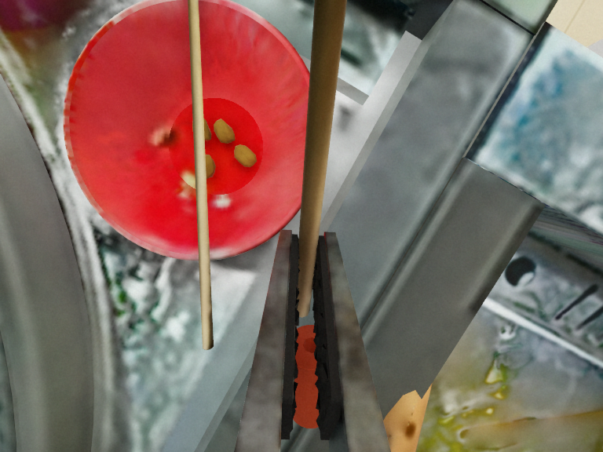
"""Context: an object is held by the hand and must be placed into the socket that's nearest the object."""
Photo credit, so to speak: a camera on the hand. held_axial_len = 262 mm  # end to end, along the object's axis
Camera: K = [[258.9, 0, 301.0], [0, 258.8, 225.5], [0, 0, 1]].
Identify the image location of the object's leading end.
[301, 312]
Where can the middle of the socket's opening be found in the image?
[311, 344]
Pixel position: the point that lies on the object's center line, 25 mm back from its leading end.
[305, 272]
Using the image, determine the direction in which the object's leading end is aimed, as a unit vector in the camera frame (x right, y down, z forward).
[-0.05, 0.79, 0.61]
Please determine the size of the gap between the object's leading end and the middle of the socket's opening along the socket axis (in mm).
11
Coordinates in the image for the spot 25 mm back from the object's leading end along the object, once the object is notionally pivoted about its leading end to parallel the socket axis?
[302, 264]
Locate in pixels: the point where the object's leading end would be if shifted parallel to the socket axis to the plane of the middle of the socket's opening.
[301, 331]
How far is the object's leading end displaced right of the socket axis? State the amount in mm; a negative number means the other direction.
-5
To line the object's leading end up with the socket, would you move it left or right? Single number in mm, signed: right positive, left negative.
+5
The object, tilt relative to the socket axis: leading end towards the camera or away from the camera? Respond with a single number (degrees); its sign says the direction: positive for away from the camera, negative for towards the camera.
+11
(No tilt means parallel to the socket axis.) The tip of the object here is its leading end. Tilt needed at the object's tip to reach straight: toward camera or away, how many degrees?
Toward, 11°
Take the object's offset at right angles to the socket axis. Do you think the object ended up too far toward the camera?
No
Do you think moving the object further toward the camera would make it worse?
No
